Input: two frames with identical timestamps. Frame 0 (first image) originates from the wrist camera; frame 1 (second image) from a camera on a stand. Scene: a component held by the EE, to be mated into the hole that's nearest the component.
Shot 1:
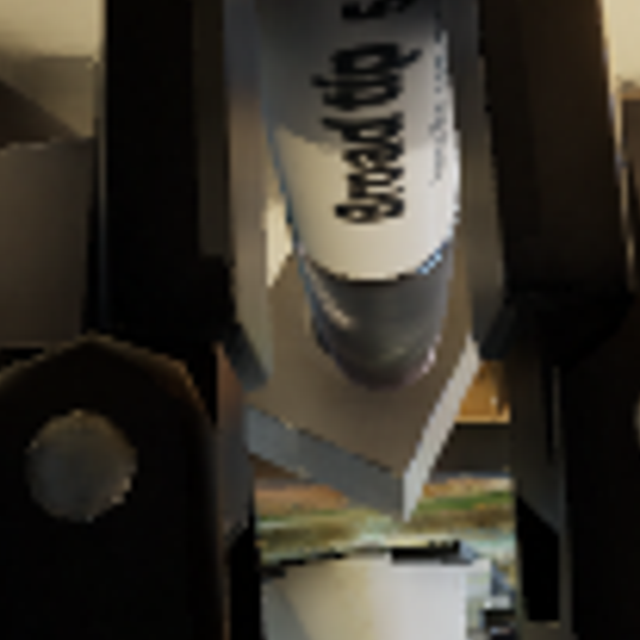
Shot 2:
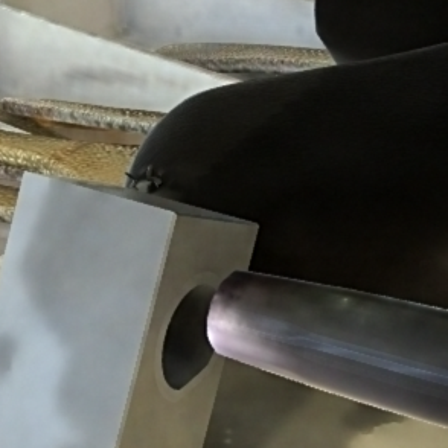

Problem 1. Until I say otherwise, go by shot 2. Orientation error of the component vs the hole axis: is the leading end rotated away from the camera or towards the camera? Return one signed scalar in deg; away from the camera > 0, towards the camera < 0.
1

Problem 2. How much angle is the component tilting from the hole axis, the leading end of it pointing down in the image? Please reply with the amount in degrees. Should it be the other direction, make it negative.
2

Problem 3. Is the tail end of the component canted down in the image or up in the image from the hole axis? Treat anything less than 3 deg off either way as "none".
none

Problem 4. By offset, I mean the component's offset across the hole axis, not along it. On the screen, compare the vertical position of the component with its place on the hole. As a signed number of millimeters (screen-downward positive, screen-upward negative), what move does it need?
+6.4 mm

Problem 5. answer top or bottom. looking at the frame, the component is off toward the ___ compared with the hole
top

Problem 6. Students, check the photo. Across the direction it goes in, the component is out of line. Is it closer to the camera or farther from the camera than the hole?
Closer

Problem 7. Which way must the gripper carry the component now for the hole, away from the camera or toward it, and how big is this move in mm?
Away from the camera, 7.2 mm.
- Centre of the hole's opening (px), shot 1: x=367, y=304
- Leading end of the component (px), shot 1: x=383, y=341
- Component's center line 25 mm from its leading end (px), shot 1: x=378, y=284
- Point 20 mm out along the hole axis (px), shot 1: x=363, y=254
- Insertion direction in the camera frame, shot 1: [0.00, 0.42, 0.91]
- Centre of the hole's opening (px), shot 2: x=192, y=337
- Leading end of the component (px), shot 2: x=227, y=311
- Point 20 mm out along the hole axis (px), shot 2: x=287, y=367
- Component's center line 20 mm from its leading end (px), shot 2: x=328, y=337
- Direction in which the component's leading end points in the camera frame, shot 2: [-0.78, -0.22, 0.59]
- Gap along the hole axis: 9.0 mm
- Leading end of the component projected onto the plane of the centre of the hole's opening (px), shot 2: x=185, y=297
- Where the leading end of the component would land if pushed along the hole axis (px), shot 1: x=384, y=361
